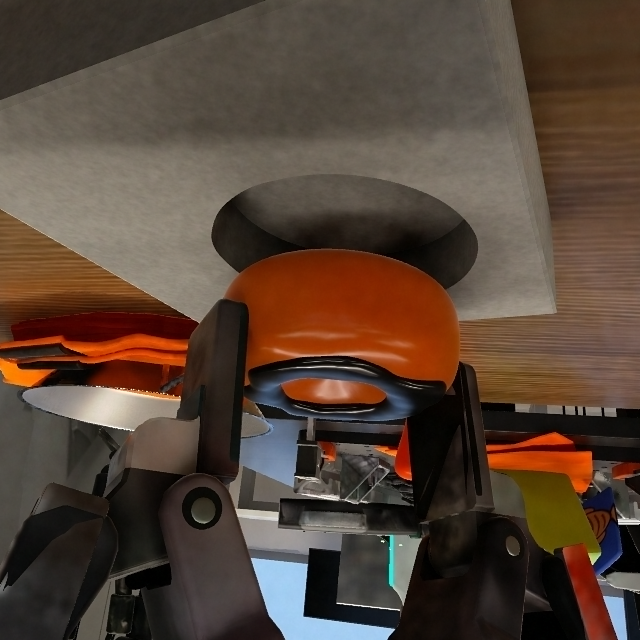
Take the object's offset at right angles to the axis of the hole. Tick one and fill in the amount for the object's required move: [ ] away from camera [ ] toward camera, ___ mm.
Toward camera, 16 mm
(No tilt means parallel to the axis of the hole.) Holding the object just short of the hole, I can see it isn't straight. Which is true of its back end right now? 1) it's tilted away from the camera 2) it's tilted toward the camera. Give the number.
2
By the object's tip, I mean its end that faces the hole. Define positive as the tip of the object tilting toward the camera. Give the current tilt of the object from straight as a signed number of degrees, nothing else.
-2
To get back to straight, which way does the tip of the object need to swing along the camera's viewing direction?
Toward the camera
